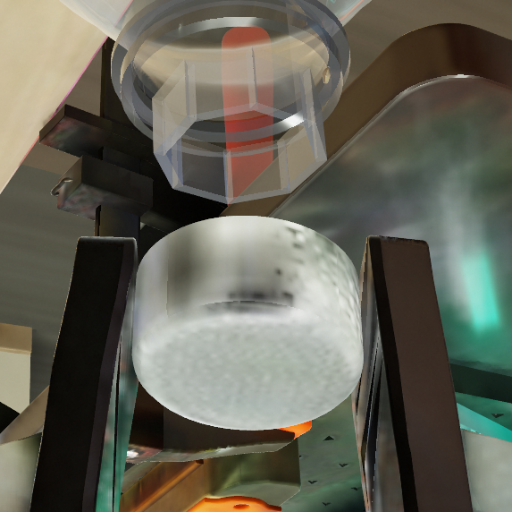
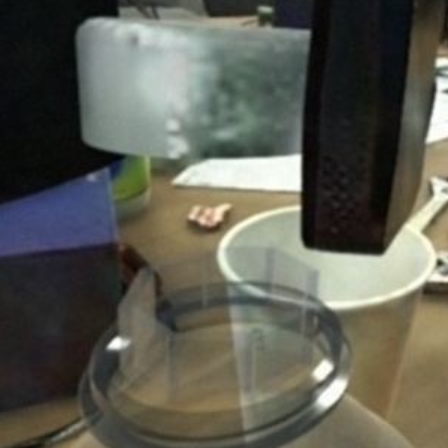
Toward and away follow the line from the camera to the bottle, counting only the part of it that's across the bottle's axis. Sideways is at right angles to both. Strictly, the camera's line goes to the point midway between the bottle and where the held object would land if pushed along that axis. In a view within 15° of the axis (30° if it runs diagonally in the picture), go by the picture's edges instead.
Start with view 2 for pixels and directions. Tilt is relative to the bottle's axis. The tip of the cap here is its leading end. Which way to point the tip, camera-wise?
Away from the camera.
